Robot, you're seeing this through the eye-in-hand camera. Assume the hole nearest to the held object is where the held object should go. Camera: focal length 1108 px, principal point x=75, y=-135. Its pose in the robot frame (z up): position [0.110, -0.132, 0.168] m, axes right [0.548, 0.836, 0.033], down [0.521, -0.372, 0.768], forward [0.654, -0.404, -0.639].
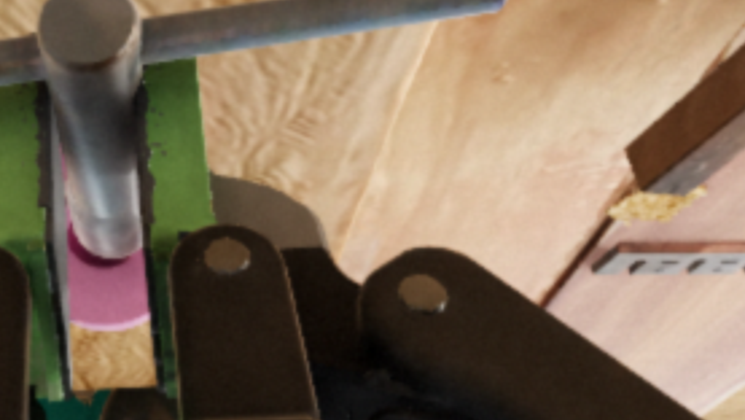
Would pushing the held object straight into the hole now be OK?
Not yet. Swing the held object's tail end 11° toward the bottom of the picture, pivoting on its leading end. Shift the held object 1.8 mm left. Then push it straight in.
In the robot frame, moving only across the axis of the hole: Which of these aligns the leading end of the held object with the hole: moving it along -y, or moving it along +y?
-y
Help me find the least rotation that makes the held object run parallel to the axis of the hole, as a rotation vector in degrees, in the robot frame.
[5, 9, -1]
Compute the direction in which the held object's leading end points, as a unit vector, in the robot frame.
[0.87, -0.49, -0.08]
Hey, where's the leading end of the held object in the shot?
x=113, y=218
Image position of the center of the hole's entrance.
x=103, y=223
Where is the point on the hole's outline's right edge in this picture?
x=145, y=223
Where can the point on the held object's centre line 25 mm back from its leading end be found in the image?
x=106, y=169
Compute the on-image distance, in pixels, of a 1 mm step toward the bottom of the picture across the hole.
5.7
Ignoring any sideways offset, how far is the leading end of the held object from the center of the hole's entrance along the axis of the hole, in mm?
Can't tell exactly when looking along the axis: roughly 0 to 16 mm. A side view would settle it.
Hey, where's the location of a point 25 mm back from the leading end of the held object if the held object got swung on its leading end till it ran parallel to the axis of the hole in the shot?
x=112, y=199
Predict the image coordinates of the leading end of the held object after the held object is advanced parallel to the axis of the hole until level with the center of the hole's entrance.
x=113, y=223
